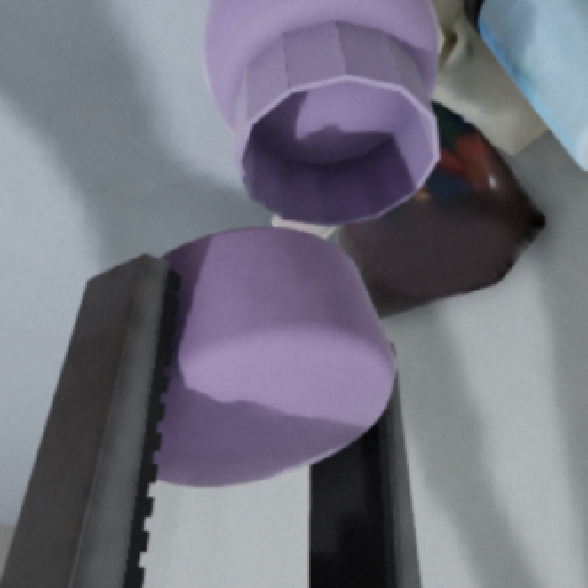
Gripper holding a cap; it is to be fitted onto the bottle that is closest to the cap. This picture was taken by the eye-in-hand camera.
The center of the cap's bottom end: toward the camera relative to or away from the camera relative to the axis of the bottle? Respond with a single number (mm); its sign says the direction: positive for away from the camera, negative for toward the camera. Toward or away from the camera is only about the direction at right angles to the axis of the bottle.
15

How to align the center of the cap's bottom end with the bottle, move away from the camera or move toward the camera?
Toward

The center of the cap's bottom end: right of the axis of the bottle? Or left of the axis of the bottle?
Left

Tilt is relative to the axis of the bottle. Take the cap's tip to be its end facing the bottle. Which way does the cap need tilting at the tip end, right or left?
Right

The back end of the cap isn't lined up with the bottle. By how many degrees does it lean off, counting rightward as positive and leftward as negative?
+11°

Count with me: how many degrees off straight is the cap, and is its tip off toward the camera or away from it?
2 degrees, away from the camera.

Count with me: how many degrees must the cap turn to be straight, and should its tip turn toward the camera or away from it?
2 degrees, toward the camera.
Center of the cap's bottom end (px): (239, 310)
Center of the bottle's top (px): (337, 160)
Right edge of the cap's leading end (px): (357, 283)
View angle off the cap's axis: 56°
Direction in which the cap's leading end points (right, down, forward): [-0.22, -0.64, 0.73]
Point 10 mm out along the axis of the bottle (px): (342, 189)
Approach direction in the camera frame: [-0.03, -0.69, 0.72]
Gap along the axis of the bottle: 31 mm
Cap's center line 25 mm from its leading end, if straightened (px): (238, 424)
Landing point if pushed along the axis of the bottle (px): (240, 209)
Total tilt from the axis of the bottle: 11°
